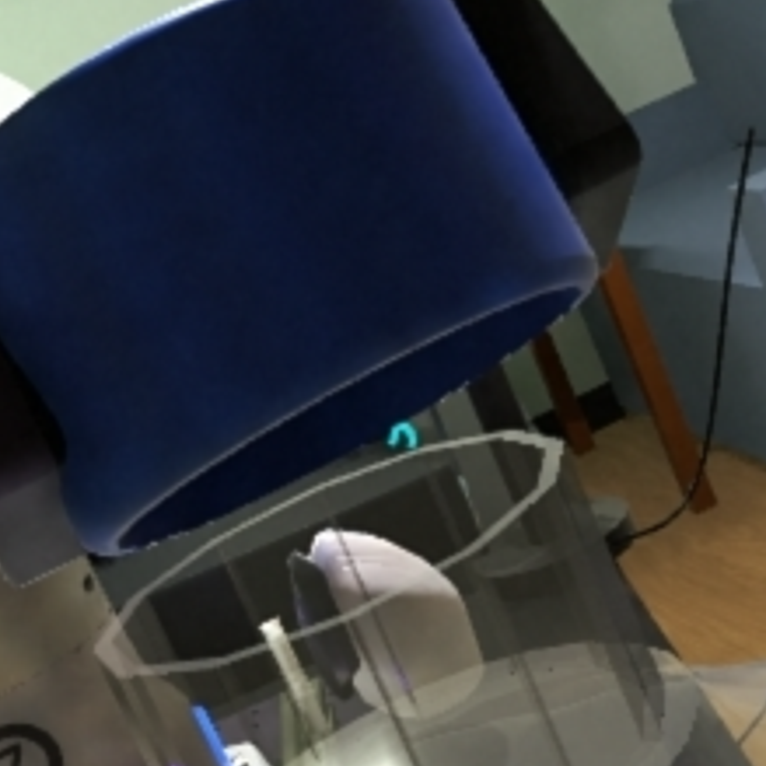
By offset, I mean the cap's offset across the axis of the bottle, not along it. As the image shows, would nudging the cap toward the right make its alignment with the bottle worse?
Yes

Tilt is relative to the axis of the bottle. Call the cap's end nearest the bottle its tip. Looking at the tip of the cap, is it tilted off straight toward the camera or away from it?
Toward

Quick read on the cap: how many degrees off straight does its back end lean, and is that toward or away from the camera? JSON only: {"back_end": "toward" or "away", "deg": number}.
{"back_end": "away", "deg": 19}

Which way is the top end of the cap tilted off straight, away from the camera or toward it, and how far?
Away from the camera, 19 degrees

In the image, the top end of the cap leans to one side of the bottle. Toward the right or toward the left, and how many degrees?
Toward the left, 5°

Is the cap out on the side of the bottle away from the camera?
Yes
